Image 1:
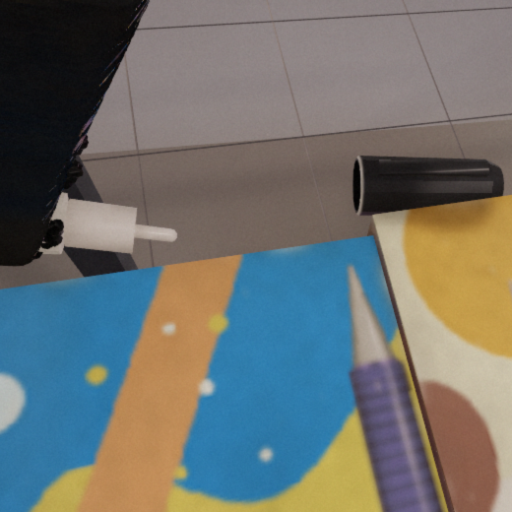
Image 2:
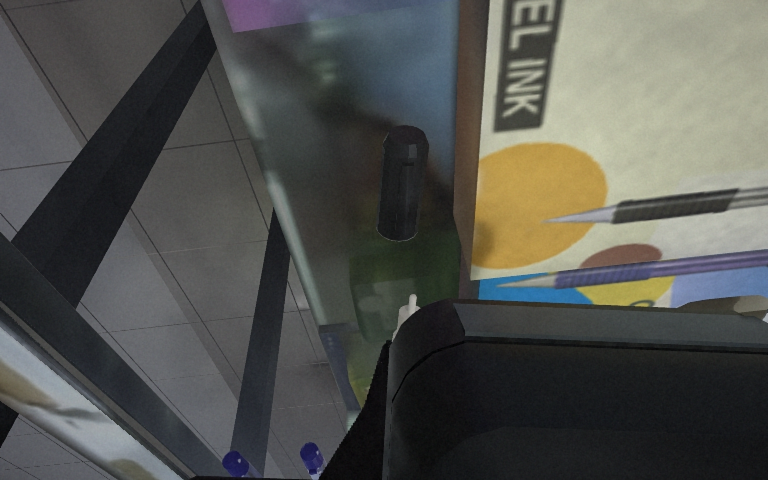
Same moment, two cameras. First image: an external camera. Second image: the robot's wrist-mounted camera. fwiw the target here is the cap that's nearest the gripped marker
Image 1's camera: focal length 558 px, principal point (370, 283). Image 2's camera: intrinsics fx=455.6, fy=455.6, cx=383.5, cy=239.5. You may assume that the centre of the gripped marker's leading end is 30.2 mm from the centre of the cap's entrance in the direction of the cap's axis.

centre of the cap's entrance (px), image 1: (356, 185)
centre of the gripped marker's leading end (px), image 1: (177, 236)
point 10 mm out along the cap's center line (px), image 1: (298, 185)
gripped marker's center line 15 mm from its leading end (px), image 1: (75, 223)
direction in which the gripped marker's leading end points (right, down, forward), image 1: [0.92, 0.10, 0.38]
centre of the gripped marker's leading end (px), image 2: (413, 294)
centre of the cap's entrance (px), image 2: (397, 227)
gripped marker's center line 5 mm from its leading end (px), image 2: (411, 308)
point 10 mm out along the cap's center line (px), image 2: (393, 256)
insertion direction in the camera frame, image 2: [0.06, -0.72, -0.69]
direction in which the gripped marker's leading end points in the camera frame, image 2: [0.07, -0.87, -0.49]
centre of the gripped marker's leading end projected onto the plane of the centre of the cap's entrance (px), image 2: (426, 217)
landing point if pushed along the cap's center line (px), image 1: (357, 234)
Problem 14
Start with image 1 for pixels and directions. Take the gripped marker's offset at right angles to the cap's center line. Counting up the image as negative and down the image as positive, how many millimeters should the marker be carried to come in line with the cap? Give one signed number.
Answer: -8.5 mm
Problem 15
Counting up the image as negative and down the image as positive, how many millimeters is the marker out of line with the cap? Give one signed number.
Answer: +8.5 mm
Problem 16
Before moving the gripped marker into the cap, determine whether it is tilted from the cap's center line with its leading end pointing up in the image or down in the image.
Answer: down
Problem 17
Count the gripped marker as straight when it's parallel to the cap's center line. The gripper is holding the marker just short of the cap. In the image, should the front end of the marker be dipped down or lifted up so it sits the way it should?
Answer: up
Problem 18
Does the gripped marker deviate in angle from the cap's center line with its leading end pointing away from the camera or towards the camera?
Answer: away
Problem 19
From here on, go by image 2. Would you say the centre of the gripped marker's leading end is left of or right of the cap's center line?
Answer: right
